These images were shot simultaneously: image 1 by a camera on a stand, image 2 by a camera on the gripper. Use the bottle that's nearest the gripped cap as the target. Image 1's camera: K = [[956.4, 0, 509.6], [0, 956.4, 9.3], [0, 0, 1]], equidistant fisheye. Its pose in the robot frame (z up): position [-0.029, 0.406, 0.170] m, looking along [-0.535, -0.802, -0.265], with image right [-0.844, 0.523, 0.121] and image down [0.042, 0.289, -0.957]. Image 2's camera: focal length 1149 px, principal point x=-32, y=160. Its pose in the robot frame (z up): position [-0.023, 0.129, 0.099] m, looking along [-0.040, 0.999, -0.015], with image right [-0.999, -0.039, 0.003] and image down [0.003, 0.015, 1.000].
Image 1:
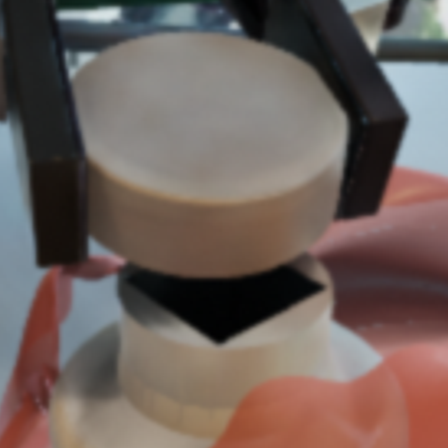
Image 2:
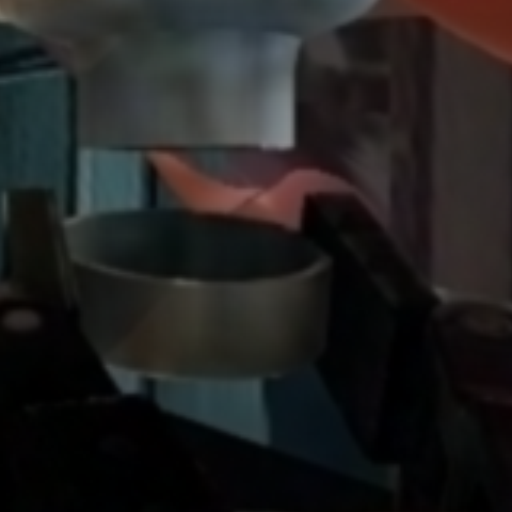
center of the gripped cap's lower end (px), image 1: x=201, y=179
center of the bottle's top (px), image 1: x=224, y=283
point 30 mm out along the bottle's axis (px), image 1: x=225, y=86
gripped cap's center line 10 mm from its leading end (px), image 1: x=204, y=122
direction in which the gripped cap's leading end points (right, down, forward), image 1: [-0.22, 0.87, 0.44]
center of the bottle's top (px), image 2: x=184, y=148
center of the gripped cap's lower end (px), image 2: x=186, y=242
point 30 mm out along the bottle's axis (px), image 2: x=185, y=354
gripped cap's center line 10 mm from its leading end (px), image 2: x=182, y=310
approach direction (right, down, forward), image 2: [0.00, -1.00, 0.01]
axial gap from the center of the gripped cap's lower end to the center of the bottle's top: 13 mm
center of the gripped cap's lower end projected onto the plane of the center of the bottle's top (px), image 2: x=185, y=147
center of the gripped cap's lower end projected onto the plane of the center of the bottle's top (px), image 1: x=202, y=260
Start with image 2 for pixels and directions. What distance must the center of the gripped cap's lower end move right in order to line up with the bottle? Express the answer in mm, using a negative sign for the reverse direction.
0
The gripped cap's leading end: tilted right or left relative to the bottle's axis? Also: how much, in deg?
right, 4°
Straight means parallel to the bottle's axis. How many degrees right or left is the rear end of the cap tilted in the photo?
4° left.
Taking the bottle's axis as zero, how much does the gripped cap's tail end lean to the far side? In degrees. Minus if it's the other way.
+12
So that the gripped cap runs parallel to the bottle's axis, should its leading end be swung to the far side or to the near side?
far side
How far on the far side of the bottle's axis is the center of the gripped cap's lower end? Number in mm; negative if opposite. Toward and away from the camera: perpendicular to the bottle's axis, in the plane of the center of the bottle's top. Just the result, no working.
-7
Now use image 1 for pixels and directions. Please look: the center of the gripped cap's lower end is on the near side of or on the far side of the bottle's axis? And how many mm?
far side, 6 mm
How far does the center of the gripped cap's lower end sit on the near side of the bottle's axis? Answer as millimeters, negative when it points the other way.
-6
